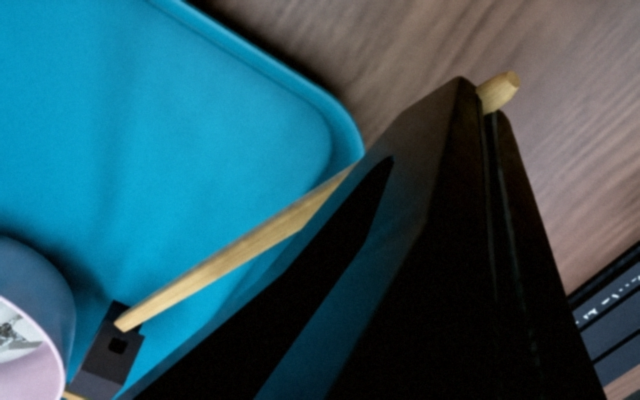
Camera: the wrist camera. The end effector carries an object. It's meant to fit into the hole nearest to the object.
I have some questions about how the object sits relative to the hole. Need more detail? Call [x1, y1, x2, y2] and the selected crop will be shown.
[80, 290, 180, 390]
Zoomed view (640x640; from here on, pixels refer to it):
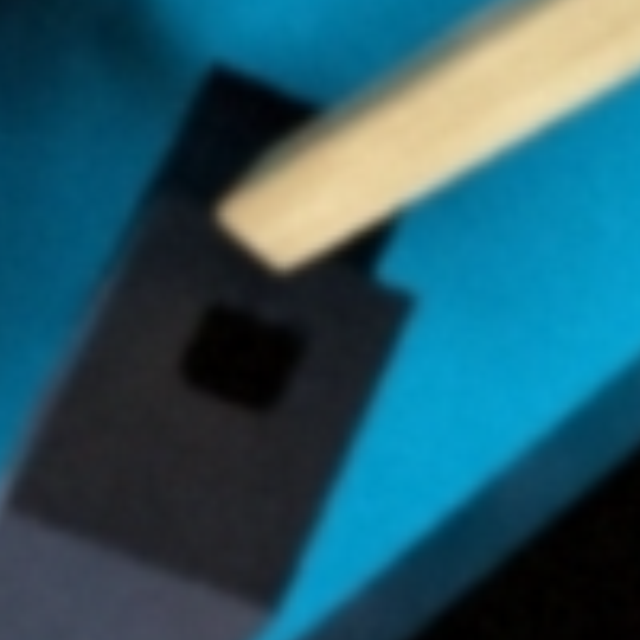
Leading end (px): (278, 209)
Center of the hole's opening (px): (245, 351)
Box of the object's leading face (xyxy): [208, 142, 346, 276]
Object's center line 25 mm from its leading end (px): (354, 162)
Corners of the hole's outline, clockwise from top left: (219, 284), (315, 324), (272, 418), (173, 378)
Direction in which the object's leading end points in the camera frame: [-0.50, 0.31, 0.81]
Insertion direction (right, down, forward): [-0.49, 0.49, 0.72]
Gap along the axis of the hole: 6.5 mm
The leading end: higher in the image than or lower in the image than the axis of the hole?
Higher
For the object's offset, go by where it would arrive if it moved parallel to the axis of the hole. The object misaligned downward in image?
No
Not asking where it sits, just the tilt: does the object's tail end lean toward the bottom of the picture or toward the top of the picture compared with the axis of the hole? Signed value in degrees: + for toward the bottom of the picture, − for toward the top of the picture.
12
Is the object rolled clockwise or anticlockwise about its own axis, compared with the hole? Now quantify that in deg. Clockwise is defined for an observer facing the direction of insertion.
15° clockwise
